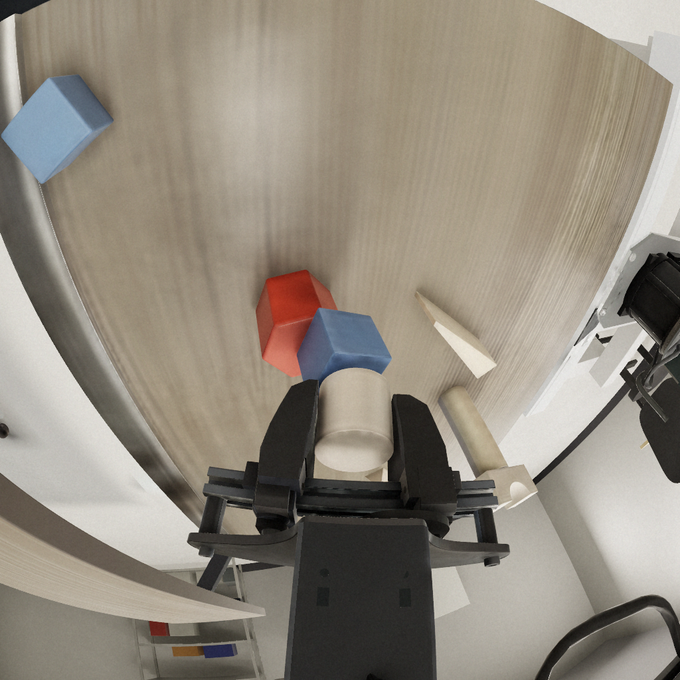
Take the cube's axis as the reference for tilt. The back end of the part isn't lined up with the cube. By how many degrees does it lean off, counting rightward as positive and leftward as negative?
-16°

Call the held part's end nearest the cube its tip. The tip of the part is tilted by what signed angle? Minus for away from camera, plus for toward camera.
-8°
